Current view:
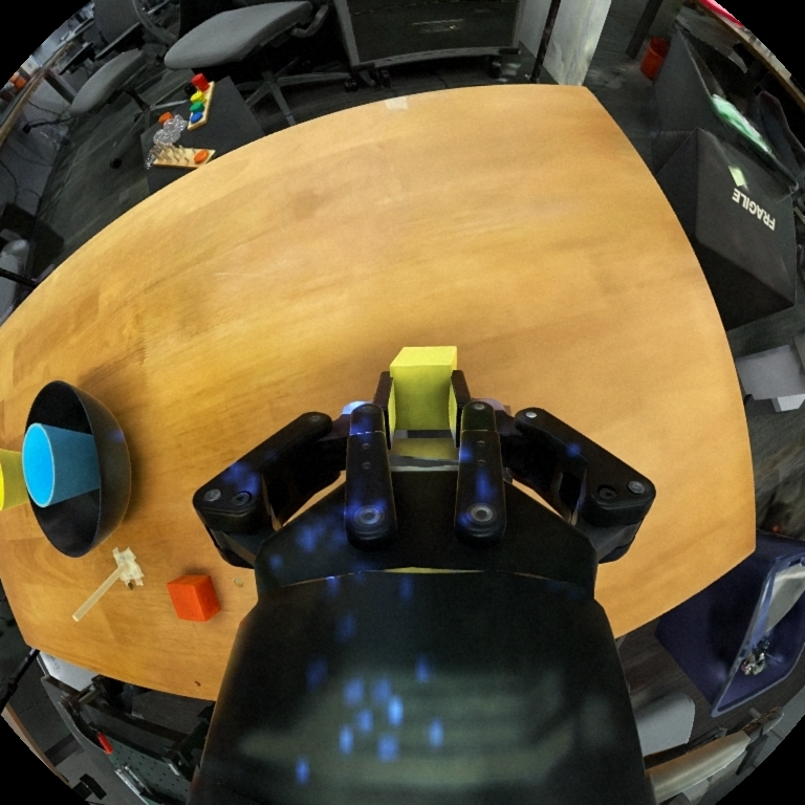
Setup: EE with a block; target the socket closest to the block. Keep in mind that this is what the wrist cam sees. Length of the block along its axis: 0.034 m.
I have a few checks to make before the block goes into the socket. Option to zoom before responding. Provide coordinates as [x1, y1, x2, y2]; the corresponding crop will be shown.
[350, 360, 470, 480]
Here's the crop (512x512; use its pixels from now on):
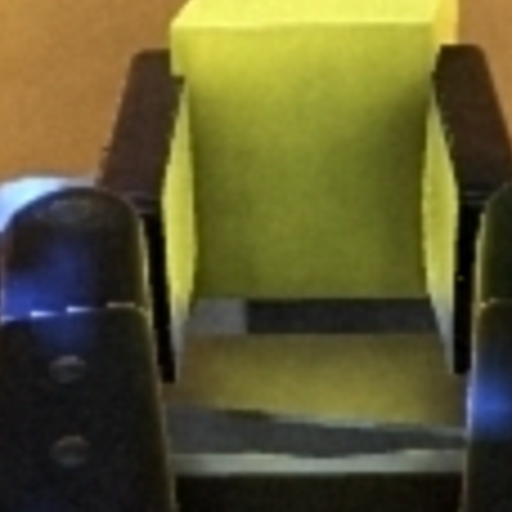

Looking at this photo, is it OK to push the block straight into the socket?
Yes. It's lined up and straight, so push it straight in.
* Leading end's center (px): (328, 243)
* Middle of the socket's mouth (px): (331, 270)
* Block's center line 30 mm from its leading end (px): (323, 11)
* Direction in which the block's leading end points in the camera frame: [0.05, 0.90, 0.44]
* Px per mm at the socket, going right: 8.2
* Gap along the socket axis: 4 mm
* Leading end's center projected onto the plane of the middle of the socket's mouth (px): (329, 270)
